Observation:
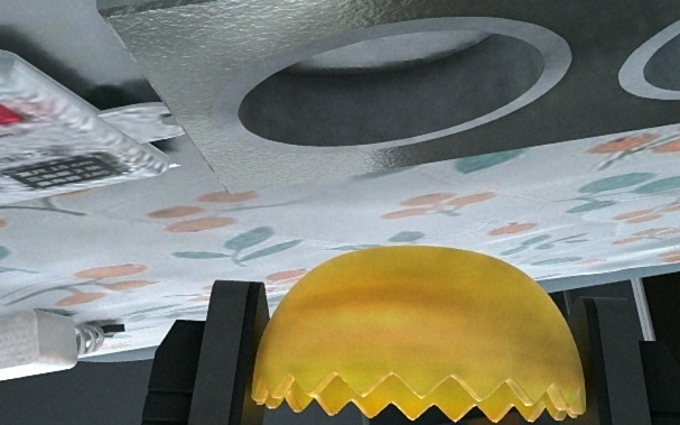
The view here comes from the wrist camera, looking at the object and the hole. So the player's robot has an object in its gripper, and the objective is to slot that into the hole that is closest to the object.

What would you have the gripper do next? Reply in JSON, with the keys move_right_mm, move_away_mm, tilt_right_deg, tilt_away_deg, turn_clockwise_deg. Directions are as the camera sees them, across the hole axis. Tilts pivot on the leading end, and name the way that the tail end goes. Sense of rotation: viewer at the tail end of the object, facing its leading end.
{"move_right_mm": 0.1, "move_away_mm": -2.0, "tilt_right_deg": 11, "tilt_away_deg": 6, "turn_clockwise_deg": 0}
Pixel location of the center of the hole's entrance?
(392, 97)
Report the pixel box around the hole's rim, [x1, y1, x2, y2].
[238, 30, 545, 146]
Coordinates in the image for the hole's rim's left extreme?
(241, 124)
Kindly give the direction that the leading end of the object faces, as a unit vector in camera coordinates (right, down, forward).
[0.04, -0.95, 0.30]
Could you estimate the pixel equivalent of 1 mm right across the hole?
6.5
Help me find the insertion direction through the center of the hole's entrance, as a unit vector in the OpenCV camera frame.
[-0.16, -0.96, 0.22]
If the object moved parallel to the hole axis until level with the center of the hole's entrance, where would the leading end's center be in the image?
(392, 101)
